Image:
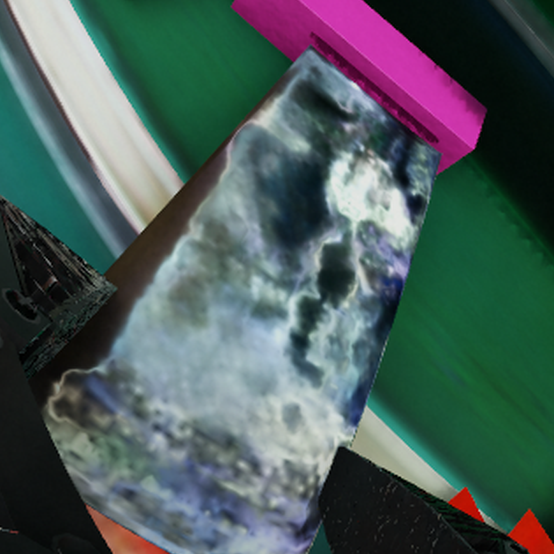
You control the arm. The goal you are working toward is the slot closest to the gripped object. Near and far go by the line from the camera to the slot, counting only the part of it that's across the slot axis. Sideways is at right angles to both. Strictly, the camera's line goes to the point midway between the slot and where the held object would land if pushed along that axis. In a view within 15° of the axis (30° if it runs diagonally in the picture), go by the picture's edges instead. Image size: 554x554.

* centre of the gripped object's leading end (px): (376, 101)
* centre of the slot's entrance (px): (374, 89)
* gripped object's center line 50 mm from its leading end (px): (343, 165)
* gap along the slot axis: 9 mm
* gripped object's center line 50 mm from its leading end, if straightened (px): (330, 175)
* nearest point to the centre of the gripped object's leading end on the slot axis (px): (367, 100)
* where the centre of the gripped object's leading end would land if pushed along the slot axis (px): (382, 91)
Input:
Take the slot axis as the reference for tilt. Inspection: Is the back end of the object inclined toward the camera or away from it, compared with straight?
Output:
The back end is inclined 9° toward the camera.
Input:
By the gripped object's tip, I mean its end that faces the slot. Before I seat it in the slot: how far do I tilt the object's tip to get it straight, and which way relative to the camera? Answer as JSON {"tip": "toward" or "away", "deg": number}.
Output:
{"tip": "toward", "deg": 9}
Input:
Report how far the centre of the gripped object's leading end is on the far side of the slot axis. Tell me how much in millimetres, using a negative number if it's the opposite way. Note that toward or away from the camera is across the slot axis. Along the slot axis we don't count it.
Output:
-2
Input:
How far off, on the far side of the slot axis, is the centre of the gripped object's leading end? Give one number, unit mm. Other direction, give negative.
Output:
-2
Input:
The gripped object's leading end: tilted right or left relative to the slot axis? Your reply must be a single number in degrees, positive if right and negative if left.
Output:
-2
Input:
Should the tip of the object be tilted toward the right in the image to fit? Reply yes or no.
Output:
yes
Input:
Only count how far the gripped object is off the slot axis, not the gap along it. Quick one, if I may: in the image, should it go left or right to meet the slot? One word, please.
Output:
left
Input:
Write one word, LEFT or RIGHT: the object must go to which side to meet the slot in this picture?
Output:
LEFT
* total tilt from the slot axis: 10°
